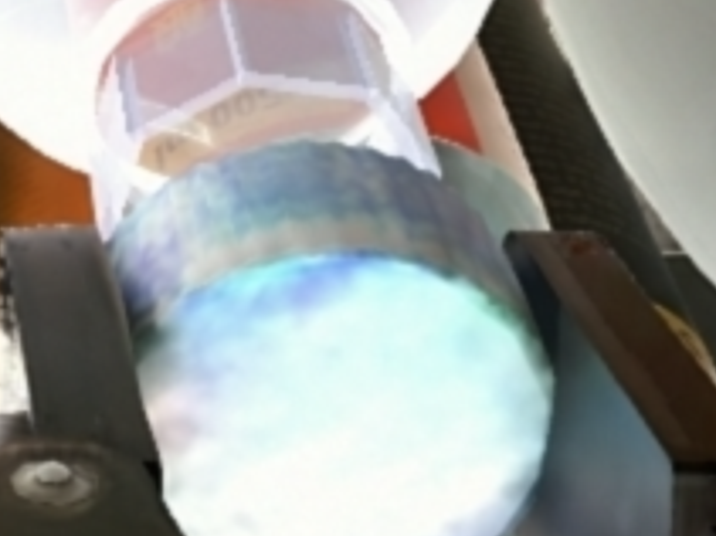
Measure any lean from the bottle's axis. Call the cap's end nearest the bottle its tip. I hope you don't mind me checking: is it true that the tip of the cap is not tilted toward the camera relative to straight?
Yes
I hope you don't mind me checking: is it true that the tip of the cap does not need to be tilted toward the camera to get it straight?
No
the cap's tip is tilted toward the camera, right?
no
